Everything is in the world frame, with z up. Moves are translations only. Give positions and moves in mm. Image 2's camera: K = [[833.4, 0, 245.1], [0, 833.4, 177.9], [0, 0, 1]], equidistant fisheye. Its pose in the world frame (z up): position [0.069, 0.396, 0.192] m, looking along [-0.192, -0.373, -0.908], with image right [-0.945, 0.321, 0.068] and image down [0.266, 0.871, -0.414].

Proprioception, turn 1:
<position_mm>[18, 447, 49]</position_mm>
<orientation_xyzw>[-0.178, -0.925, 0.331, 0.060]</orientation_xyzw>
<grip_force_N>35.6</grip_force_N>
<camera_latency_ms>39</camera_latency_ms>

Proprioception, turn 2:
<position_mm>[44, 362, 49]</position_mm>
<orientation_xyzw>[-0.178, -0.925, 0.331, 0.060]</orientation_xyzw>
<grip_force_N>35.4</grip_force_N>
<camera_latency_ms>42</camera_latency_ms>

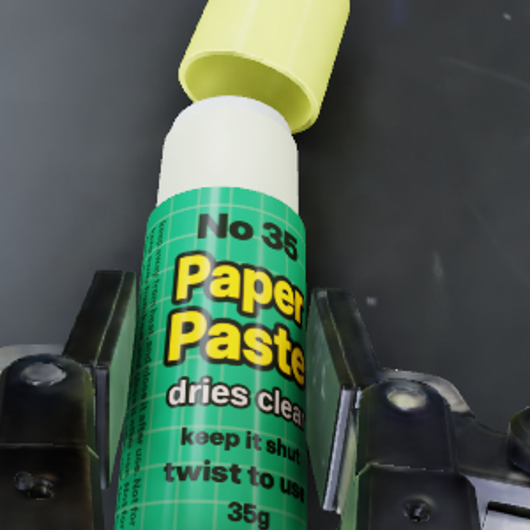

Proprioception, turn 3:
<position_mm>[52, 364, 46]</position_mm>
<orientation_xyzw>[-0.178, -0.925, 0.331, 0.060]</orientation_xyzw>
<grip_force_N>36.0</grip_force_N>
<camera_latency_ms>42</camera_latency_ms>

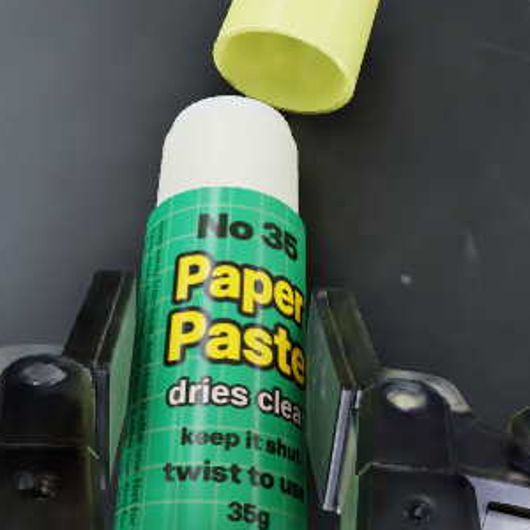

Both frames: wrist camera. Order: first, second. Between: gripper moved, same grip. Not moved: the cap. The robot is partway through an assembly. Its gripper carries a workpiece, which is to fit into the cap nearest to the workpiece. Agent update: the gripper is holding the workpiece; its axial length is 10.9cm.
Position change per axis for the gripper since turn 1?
[34, -83, -3]
